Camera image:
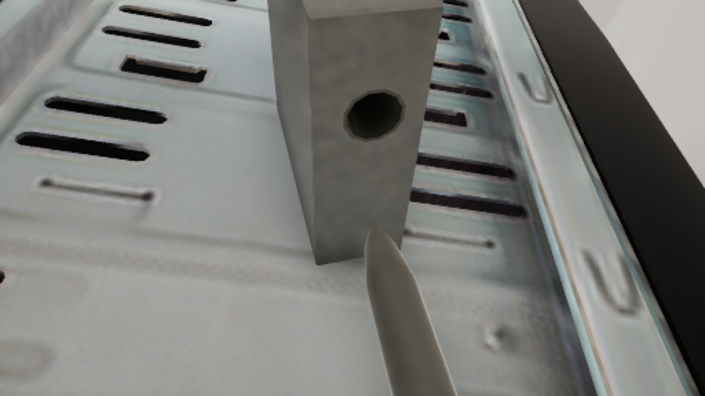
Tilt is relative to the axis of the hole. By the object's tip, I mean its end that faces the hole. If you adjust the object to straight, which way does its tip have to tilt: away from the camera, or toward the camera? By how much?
Toward the camera, 11 degrees
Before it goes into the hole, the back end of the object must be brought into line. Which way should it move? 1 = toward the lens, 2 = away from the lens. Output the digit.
2
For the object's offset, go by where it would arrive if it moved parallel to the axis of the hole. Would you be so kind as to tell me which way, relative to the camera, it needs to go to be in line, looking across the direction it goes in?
Toward the camera
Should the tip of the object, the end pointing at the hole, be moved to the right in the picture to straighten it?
No
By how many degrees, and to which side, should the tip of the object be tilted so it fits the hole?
2° to the left
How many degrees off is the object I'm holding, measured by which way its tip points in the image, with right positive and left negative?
2°
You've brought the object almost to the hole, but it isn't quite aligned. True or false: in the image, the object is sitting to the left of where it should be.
True
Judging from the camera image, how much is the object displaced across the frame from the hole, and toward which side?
5.3 mm toward the left
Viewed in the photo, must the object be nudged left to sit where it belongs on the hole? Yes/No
No
